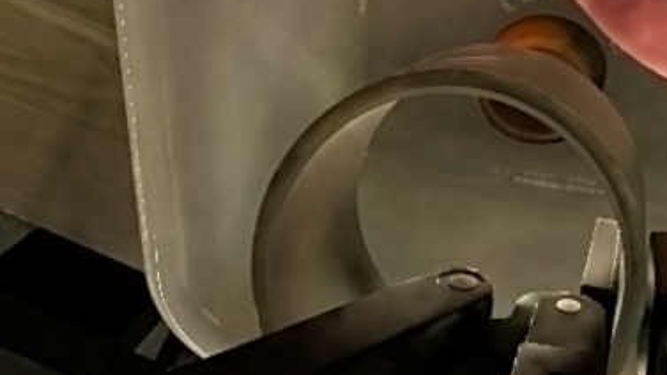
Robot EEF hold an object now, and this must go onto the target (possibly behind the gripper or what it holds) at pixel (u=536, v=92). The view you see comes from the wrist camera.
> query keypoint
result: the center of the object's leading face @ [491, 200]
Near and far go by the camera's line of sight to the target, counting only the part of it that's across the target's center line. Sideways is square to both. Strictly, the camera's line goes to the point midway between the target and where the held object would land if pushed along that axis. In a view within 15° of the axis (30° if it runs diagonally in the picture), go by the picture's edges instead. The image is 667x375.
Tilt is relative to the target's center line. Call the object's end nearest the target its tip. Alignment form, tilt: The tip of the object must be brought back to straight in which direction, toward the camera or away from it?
The tip must be brought back 15° toward the camera.

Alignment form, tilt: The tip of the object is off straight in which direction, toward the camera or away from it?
The tip is off straight by 15° away from the camera.

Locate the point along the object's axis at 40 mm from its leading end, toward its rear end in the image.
[454, 262]

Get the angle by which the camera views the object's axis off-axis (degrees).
22°

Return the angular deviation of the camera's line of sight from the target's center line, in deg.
28°

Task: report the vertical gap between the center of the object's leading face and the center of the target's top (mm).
67 mm

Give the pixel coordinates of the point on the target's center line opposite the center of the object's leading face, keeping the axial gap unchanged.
[492, 199]

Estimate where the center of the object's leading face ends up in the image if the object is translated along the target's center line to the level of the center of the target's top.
[536, 93]
